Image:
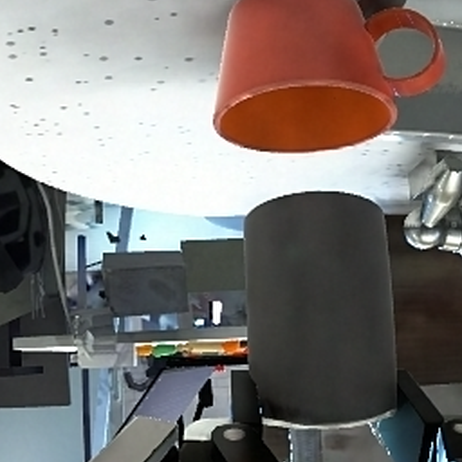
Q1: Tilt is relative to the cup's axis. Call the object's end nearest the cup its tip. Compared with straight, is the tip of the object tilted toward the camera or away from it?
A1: The tip is tilted 10° away from the camera.
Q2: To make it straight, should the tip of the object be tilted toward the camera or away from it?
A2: The tip should be tilted 10° toward the camera.
